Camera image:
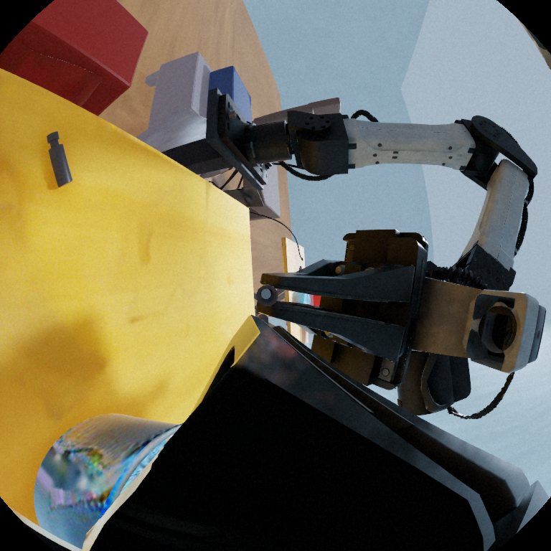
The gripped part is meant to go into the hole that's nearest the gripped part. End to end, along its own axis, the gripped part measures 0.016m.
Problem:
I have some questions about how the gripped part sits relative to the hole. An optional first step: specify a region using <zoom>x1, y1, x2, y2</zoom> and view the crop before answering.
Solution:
<zoom>210, 280, 320, 390</zoom>
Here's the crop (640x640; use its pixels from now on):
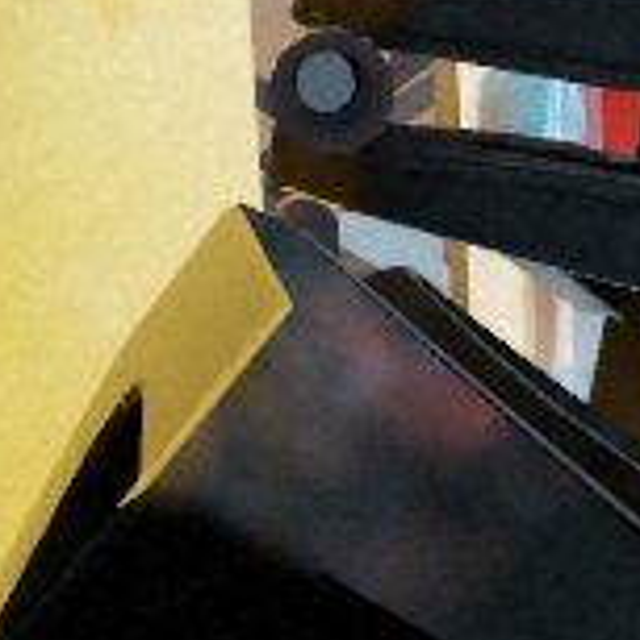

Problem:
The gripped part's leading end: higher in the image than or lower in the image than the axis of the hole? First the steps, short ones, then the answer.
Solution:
Leading end at (304, 229), hole at (331, 92)
Gap along the axis ≈ 2.1 mm
Pushed straight in, it lands at (305, 224)
Its miss has a component of 131.6 px toward the bottom of the picture
Scale that way ≈ 14.79 px/mm
Offset = 131.6 / 14.79 = 8.9 mm
So: lower
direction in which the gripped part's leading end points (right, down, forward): [0.01, -0.31, 0.95]
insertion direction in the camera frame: [-0.05, 0.02, 1.00]
